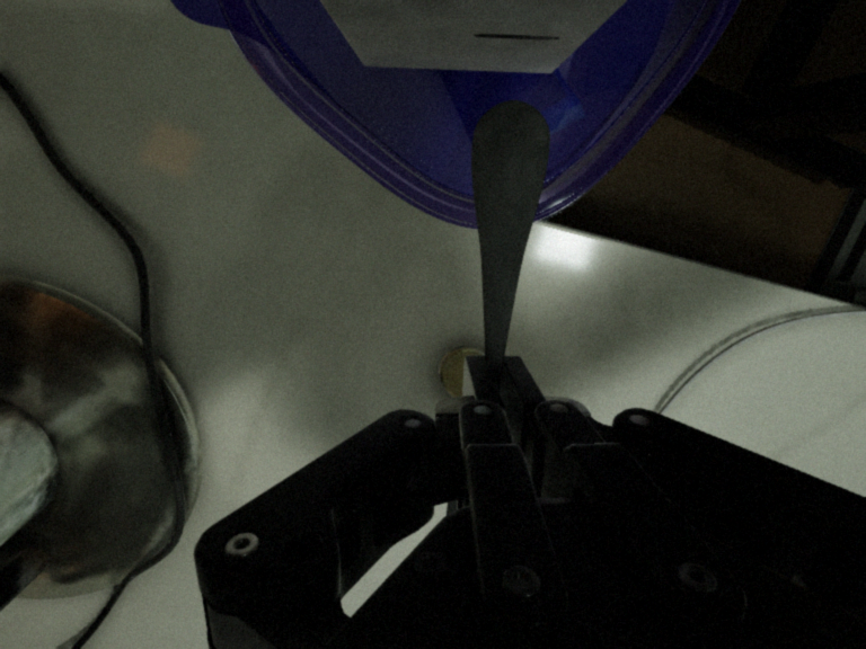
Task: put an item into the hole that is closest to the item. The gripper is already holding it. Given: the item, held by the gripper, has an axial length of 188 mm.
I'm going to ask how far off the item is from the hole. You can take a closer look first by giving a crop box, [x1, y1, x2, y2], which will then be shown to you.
[290, 0, 690, 400]
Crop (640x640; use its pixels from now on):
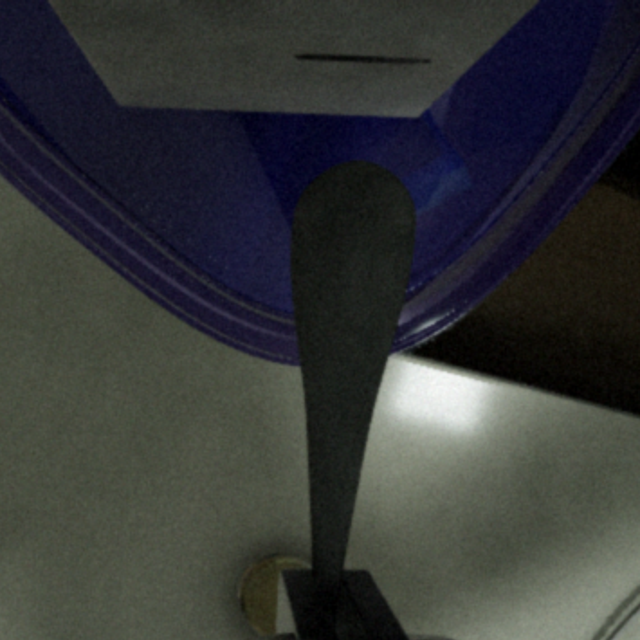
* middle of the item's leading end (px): (359, 160)
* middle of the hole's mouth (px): (362, 59)
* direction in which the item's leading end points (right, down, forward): [0.03, -0.93, -0.36]
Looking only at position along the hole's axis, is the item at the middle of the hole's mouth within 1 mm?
no
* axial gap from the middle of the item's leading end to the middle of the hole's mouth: 16.9 mm
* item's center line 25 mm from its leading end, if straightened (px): (347, 309)
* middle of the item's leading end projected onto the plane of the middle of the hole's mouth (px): (368, 49)
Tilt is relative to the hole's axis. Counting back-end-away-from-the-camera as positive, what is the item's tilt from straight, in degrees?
4 degrees
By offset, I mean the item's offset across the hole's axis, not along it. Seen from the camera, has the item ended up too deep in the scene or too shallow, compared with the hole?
Too shallow
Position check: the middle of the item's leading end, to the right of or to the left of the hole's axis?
right
